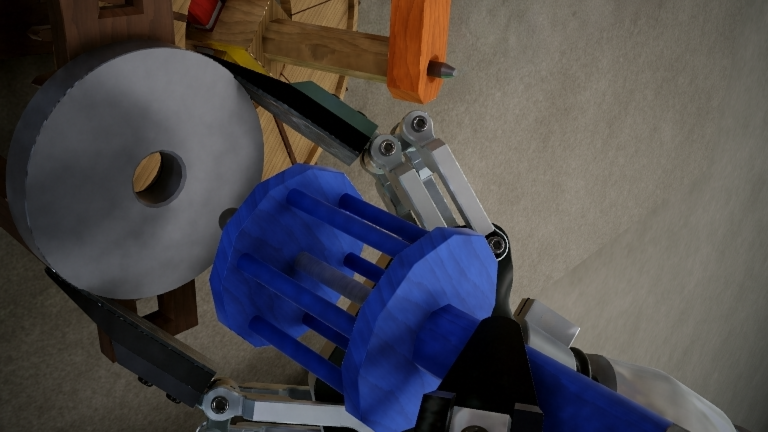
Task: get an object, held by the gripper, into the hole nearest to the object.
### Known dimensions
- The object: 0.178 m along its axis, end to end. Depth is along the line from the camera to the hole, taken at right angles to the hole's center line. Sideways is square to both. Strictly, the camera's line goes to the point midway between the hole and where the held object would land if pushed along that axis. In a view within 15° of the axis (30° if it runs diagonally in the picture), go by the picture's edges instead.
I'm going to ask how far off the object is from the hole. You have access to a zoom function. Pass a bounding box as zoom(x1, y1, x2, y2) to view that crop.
zoom(100, 80, 310, 290)
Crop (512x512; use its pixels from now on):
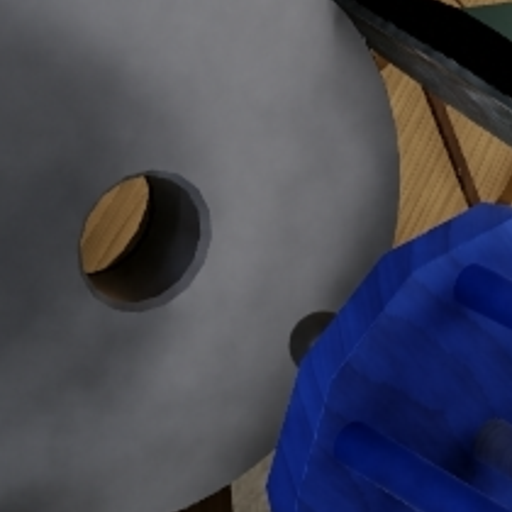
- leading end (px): (302, 333)
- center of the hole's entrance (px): (146, 241)
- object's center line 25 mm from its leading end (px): (446, 414)
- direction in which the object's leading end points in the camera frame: [-0.74, -0.35, 0.57]
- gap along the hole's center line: 31 mm
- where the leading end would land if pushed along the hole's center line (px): (161, 252)
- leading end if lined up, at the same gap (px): (288, 322)
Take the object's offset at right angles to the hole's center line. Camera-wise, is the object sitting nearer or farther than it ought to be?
farther
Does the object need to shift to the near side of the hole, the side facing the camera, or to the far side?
near
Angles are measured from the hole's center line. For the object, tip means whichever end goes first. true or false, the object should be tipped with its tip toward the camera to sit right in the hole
false
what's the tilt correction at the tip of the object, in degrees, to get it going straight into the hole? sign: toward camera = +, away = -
-3°
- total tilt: 3°
